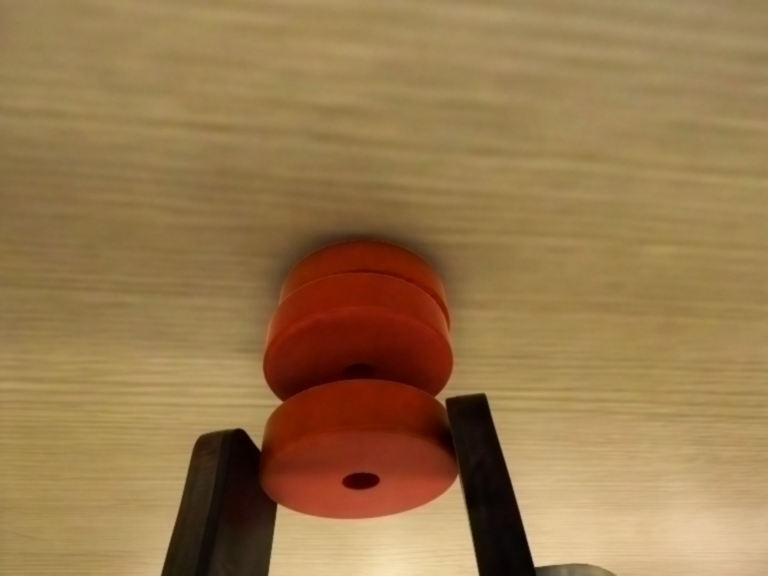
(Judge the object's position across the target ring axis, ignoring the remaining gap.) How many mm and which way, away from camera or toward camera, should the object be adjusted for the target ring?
9.3 mm toward the camera.
